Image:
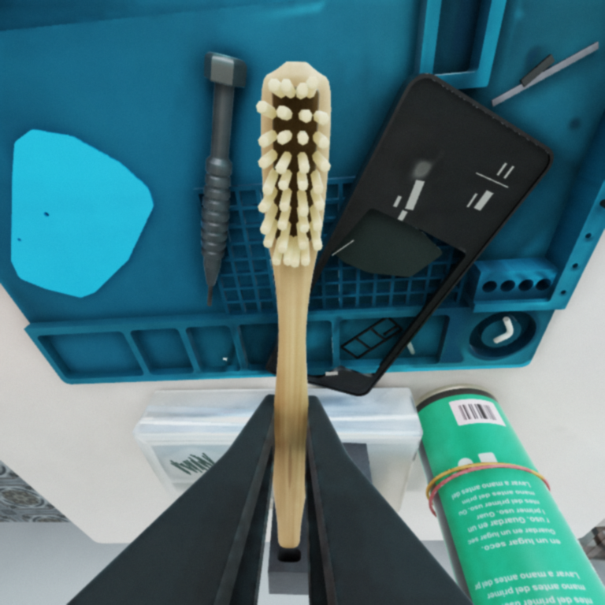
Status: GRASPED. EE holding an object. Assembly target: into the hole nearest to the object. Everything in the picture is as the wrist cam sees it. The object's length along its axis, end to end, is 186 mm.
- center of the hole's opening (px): (289, 555)
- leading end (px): (288, 545)
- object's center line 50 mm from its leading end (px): (289, 494)
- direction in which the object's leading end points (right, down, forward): [-0.03, 0.82, 0.58]
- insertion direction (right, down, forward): [-0.05, 0.81, 0.59]
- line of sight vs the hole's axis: 16°
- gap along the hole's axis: 5.9 mm
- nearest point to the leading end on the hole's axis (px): (289, 550)
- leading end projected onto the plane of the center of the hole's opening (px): (288, 549)
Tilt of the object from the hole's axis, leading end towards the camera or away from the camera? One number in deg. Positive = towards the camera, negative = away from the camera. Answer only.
1
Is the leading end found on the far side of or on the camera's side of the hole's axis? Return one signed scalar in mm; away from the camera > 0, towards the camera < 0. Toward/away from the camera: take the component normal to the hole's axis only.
2.2
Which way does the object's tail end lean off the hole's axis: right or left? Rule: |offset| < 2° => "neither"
neither
